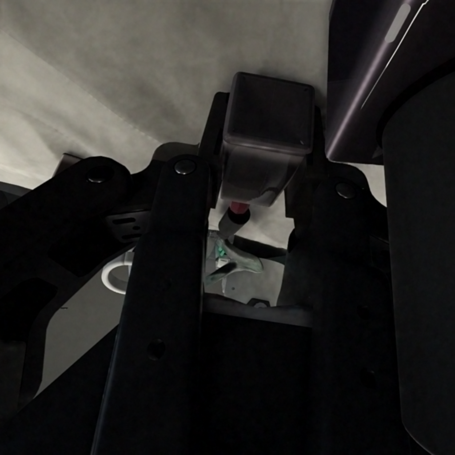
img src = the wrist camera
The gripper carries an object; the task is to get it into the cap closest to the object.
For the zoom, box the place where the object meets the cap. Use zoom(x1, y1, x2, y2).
zoom(180, 160, 280, 260)
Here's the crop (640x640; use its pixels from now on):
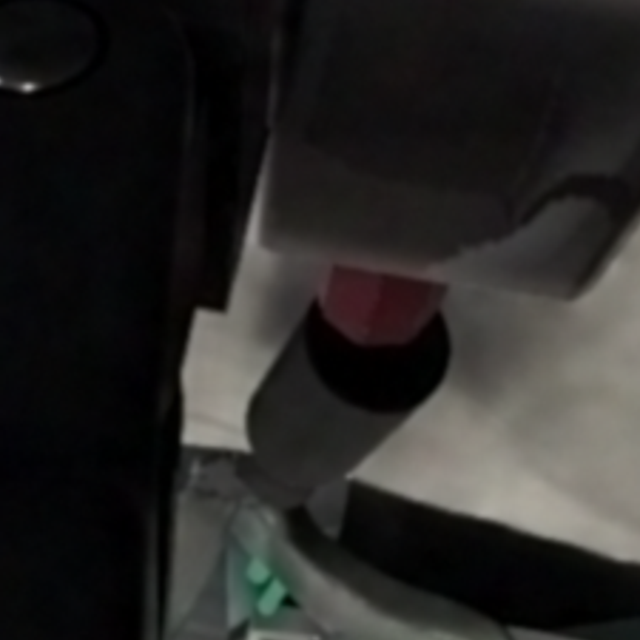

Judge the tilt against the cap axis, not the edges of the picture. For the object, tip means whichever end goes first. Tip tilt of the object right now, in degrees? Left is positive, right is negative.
-9°

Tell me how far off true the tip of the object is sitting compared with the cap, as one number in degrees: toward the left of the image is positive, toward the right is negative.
-9°

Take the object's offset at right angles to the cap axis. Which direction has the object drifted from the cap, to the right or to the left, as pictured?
It has drifted to the left.

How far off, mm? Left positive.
3.9 mm

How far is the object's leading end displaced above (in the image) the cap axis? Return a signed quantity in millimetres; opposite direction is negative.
0.6

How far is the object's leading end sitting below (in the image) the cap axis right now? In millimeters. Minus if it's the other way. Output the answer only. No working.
-0.6
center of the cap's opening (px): [378, 340]
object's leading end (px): [377, 288]
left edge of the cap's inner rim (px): [315, 334]
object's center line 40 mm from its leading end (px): [451, 81]
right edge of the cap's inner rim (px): [441, 345]
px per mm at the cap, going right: 8.8
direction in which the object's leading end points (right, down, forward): [-0.08, 0.28, 0.96]
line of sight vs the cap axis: 26°
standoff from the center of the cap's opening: 13.0 mm
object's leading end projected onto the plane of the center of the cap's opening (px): [344, 332]
